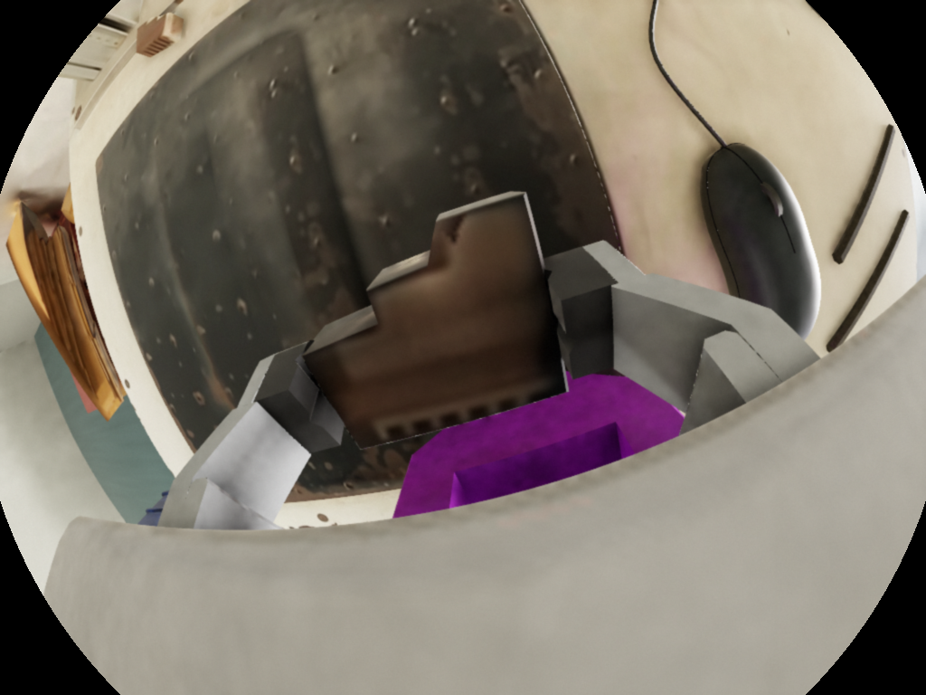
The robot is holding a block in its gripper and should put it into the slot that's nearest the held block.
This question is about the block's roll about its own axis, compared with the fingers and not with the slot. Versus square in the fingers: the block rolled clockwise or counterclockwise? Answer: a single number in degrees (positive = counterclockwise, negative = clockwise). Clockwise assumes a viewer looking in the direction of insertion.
0

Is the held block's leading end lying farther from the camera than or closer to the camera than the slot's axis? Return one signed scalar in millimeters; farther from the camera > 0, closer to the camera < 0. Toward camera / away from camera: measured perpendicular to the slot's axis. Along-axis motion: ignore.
-0.6

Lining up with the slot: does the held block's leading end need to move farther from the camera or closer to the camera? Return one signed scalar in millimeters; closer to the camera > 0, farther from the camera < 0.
-0.6

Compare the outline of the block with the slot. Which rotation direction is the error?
Counterclockwise

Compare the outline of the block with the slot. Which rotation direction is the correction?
Clockwise

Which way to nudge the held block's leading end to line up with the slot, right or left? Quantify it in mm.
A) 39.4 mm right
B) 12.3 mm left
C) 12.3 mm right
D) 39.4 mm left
C

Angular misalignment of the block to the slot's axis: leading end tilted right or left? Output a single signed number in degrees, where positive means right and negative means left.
-1

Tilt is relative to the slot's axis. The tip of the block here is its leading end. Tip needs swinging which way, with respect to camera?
Toward the camera.

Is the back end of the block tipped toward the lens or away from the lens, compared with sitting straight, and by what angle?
Toward the lens, 9°
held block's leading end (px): (458, 404)
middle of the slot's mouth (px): (537, 468)
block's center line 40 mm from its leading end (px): (388, 237)
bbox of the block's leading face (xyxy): [359, 357, 570, 452]
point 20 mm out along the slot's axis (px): (516, 408)
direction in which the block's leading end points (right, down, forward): [0.32, 0.84, 0.43]
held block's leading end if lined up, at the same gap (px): (507, 383)
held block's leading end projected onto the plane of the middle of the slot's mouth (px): (495, 486)
